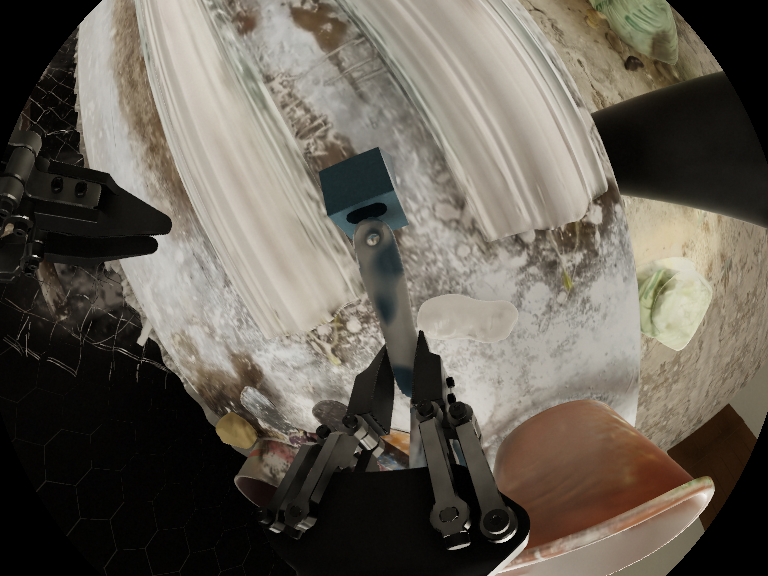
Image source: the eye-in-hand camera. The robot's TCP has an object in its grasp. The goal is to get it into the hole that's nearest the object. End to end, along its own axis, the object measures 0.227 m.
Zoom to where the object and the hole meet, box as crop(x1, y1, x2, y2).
crop(280, 180, 480, 380)
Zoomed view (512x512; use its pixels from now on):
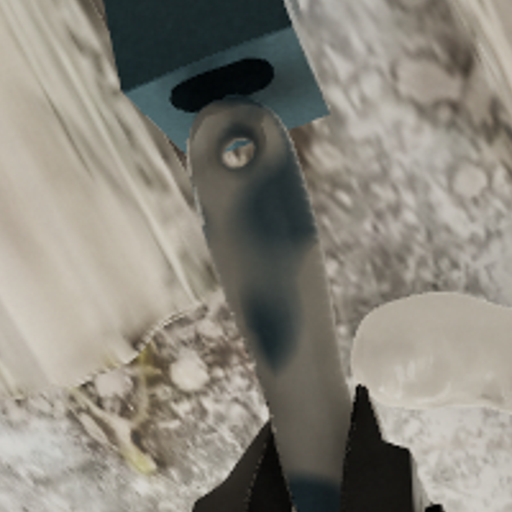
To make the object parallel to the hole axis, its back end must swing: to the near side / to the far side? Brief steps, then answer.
If it were straight, the object would be seen about 61° from end-on
It's seen about 65° from end-on
Its back end leans 65 - 61 = 4° to the far side, so its leading end points to the near side
=> Near side
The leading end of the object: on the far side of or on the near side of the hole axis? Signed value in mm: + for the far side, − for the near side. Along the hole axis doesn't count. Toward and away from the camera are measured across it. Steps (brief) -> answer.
Leading end at (224, 101), hole at (221, 85)
Gap along the axis ≈ 3.0 mm
Pushed straight in, it lands at (221, 91)
Its miss has a component of 4.6 px to the far side
Scale that way ≈ 2.07 px/mm
Offset = 4.6 / 2.07 = 2.2 mm
=> 2.2
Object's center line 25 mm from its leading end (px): (252, 196)
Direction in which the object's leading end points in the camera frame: [-0.28, -0.94, 0.18]
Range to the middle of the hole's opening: 17.2 cm
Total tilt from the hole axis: 4 degrees
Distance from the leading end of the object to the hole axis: 2.3 mm
